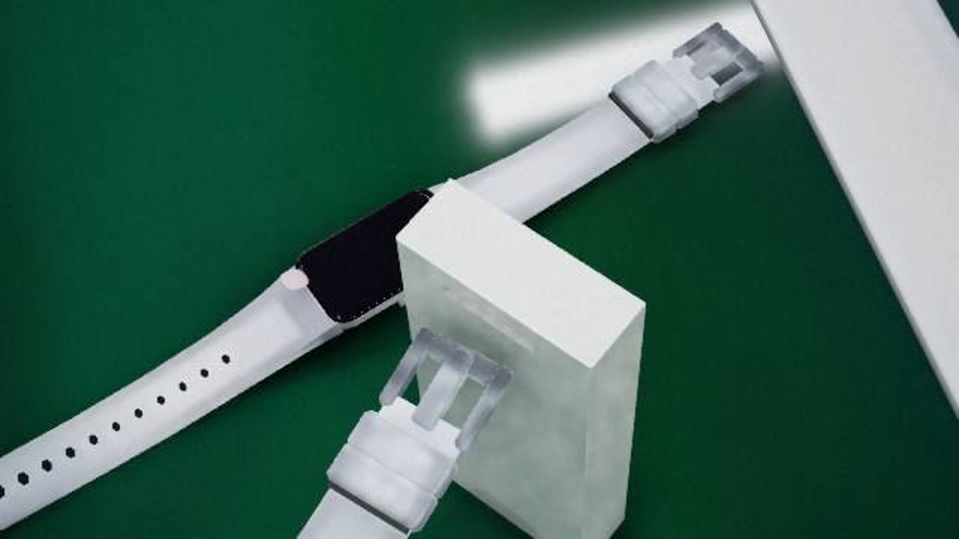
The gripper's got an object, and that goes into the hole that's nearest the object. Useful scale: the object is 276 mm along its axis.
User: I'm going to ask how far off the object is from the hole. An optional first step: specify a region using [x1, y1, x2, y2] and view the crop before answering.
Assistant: [250, 159, 630, 539]
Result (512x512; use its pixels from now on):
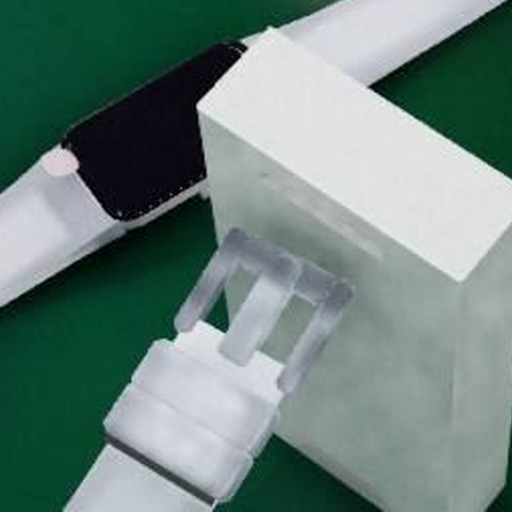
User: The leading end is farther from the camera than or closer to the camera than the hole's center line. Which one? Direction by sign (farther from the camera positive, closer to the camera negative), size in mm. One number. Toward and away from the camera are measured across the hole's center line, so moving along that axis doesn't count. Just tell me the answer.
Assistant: +5.8
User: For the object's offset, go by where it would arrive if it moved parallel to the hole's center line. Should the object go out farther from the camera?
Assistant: No
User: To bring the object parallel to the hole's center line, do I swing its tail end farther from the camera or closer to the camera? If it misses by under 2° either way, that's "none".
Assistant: Closer
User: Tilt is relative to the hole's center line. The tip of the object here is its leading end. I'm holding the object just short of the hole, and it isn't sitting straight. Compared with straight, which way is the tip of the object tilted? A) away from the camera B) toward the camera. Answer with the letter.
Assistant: B
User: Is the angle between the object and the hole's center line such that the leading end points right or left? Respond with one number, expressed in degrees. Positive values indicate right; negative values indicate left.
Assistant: -8
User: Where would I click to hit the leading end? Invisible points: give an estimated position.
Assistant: (298, 254)
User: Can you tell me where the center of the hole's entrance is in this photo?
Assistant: (319, 212)
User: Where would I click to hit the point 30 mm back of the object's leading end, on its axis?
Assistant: (180, 431)
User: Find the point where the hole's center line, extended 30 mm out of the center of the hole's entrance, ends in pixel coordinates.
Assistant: (182, 368)
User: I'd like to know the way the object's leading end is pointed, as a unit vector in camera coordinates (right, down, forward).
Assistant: [0.54, -0.81, 0.22]
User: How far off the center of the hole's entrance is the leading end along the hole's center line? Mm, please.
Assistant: 4.6 mm
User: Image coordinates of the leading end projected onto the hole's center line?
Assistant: (298, 235)
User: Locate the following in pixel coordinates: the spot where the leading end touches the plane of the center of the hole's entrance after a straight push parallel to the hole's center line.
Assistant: (318, 231)
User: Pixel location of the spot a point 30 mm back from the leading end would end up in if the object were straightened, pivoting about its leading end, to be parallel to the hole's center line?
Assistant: (162, 409)
